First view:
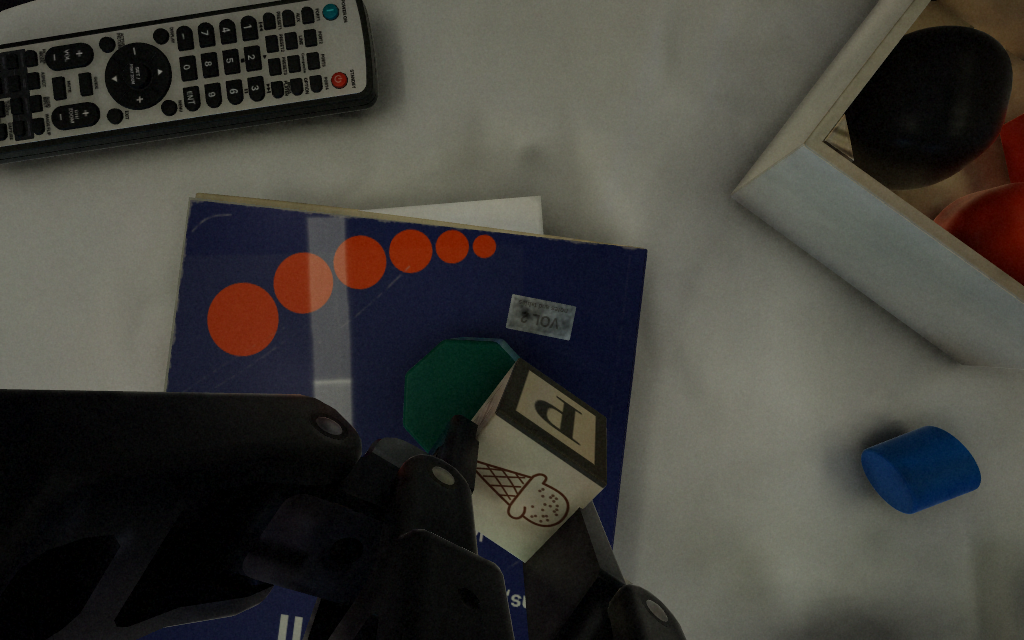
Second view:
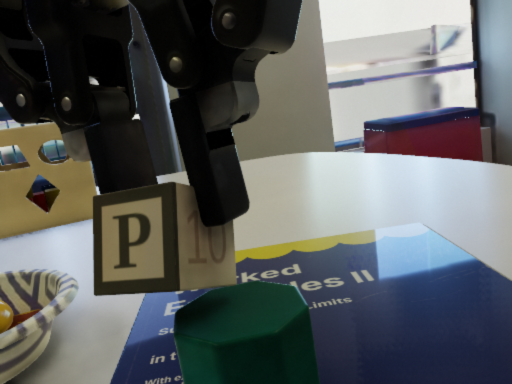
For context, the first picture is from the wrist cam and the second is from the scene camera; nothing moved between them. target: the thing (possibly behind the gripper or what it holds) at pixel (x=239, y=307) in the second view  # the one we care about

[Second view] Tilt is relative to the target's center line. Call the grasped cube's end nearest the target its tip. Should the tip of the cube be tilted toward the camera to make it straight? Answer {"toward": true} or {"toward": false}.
{"toward": false}
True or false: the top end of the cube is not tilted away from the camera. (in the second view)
False
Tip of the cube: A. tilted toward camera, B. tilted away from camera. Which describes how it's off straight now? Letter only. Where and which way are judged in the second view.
A
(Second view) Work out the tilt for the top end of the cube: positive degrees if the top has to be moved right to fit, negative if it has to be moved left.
-8°
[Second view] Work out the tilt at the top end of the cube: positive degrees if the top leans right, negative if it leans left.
+8°
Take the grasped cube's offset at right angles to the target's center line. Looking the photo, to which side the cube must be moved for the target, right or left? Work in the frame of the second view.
Right
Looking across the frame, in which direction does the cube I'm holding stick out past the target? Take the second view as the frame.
To the left.
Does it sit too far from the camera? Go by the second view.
Yes.
